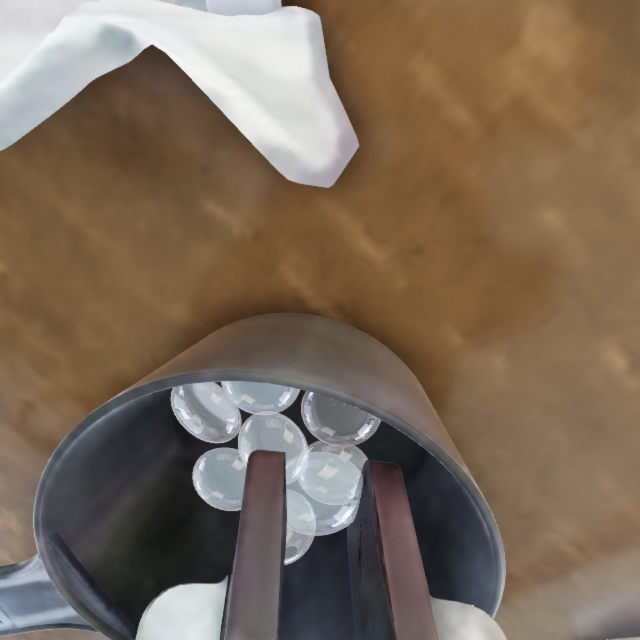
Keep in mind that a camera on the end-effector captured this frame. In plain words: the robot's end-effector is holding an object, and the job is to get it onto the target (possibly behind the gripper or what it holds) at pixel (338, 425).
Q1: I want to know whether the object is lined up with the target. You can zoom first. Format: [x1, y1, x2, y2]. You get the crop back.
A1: [230, 360, 410, 540]
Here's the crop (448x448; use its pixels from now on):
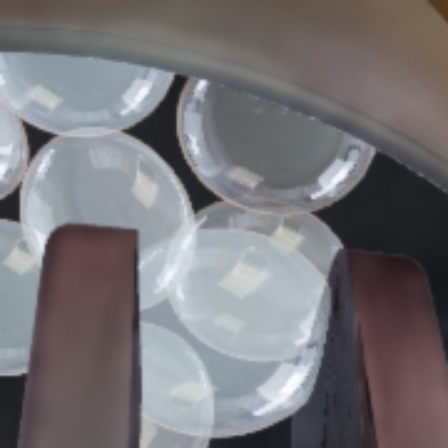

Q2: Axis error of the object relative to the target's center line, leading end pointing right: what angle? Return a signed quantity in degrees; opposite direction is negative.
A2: -10.0

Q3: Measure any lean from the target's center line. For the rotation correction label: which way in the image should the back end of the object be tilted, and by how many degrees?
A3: Left, 10.0°

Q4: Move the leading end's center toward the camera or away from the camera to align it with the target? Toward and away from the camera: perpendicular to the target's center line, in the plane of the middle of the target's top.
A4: toward

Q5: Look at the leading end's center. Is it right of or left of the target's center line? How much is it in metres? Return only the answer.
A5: left, 0.0024 m

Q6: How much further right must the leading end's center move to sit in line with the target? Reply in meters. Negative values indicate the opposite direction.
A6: 0.0024

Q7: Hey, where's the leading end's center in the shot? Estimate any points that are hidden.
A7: (216, 301)

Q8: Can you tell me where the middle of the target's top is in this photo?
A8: (270, 164)

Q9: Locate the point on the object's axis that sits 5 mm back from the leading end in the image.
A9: (218, 347)

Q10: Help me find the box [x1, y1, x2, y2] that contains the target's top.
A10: [208, 113, 332, 213]

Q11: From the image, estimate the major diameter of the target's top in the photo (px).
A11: 125 px

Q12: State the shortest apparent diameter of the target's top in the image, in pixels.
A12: 98 px

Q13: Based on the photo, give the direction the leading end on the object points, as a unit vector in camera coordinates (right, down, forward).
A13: [-0.04, -0.47, 0.88]

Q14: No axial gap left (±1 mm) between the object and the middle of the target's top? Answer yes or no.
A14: no

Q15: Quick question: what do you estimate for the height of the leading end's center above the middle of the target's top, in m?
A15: 0.0173 m

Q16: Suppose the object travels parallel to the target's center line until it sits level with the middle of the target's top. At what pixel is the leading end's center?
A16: (242, 166)

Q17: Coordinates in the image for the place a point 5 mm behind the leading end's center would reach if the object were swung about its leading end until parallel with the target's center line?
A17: (207, 346)

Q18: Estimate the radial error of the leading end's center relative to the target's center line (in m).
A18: 0.0026 m
